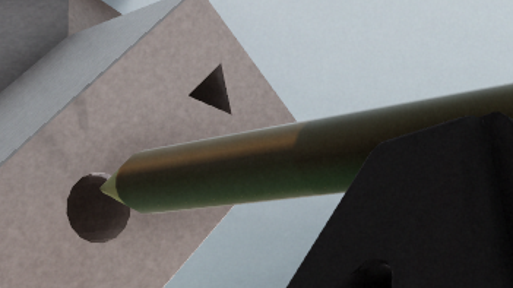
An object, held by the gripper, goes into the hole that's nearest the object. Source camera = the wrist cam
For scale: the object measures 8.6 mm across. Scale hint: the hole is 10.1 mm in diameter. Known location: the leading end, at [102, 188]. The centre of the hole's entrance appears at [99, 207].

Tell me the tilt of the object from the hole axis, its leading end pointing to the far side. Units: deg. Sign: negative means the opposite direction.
-1
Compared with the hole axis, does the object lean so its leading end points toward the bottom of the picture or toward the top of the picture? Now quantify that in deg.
Up, 1°
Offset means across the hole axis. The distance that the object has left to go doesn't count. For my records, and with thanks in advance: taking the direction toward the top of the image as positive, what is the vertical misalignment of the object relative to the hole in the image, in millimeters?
+3 mm
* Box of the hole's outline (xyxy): [66, 172, 130, 242]
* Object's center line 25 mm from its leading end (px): [203, 173]
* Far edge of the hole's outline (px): [130, 202]
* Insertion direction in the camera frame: [-0.71, 0.17, 0.68]
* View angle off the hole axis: 29°
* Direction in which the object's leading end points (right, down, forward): [-0.72, 0.16, 0.68]
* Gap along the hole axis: 3 mm
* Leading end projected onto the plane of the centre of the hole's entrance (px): [93, 190]
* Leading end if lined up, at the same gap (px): [108, 206]
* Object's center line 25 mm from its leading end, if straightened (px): [201, 171]
